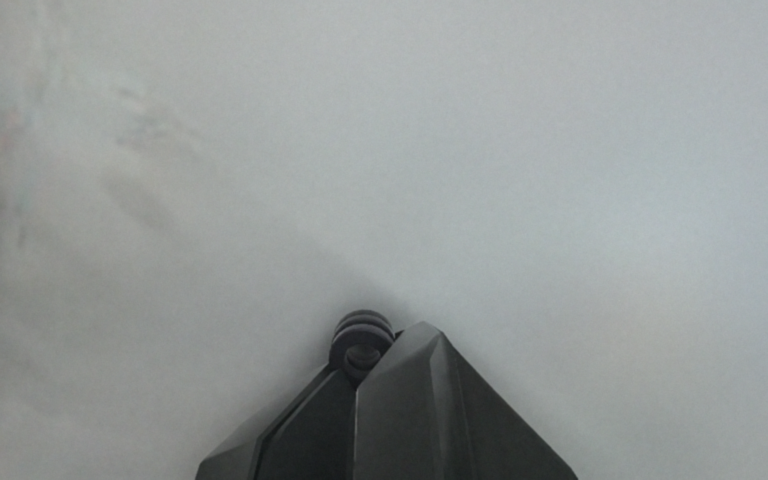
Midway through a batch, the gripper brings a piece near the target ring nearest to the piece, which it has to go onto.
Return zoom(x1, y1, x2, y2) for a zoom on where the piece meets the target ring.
zoom(290, 280, 410, 400)
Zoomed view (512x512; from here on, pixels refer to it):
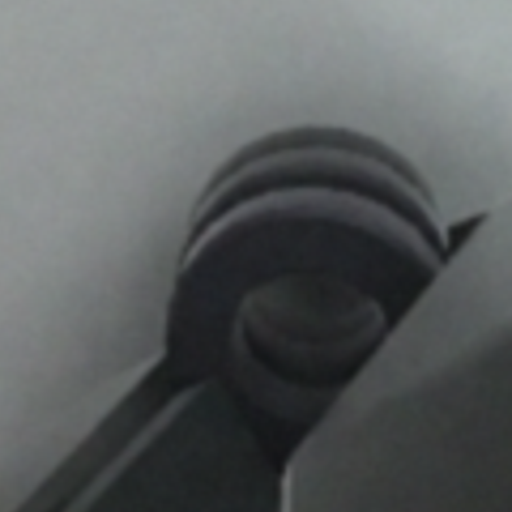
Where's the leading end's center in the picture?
(315, 318)
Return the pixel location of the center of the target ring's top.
(314, 299)
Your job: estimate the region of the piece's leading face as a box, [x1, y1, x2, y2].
[172, 183, 459, 450]
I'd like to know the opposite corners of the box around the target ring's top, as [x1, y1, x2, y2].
[175, 163, 453, 429]
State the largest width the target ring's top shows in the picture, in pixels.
282 px
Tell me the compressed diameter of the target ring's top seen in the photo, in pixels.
265 px
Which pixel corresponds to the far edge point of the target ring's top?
(305, 431)
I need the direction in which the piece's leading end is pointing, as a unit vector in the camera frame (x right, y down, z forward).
[0.07, -0.24, 0.97]
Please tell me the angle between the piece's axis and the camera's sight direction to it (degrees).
24.8°
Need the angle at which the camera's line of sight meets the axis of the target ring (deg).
21.6°
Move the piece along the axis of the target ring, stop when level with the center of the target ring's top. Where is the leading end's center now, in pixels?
(317, 299)
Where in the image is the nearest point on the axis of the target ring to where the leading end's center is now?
(313, 318)
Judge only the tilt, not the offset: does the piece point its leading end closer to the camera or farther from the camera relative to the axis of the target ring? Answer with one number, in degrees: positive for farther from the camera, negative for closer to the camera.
-2.5
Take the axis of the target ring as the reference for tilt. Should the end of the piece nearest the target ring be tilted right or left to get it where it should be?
left
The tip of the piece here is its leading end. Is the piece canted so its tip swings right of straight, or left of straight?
Right
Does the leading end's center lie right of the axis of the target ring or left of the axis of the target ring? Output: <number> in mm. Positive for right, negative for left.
0.1
